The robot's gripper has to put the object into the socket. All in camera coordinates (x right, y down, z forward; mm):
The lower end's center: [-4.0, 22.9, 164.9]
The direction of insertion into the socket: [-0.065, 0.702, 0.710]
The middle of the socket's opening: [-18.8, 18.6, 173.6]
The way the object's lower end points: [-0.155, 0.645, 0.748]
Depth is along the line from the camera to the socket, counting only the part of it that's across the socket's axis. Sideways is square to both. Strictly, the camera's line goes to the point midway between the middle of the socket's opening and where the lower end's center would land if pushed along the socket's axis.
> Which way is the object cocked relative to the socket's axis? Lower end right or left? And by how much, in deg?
left, 5 degrees

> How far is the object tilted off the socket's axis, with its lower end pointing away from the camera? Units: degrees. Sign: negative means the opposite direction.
4

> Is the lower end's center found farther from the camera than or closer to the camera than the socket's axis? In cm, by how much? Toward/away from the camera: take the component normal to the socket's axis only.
closer, 0.9 cm

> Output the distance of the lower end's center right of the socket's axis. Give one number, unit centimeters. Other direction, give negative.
1.4
